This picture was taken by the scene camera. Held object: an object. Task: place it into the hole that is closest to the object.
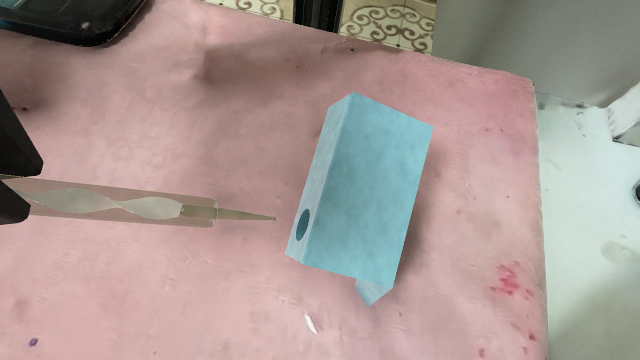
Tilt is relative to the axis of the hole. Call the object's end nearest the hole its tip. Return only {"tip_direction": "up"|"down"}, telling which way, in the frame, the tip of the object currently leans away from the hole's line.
{"tip_direction": "up"}

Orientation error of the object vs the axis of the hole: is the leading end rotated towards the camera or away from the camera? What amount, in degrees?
away, 8°

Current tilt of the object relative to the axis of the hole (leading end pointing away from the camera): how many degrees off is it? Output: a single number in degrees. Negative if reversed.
8
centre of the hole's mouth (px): [302, 224]
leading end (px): [275, 218]
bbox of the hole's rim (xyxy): [296, 208, 309, 240]
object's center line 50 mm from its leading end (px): [57, 198]
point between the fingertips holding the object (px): [8, 194]
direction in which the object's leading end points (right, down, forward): [0.88, 0.13, 0.46]
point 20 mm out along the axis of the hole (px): [234, 203]
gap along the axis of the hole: 8 mm
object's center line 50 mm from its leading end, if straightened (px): [75, 159]
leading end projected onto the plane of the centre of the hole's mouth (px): [302, 226]
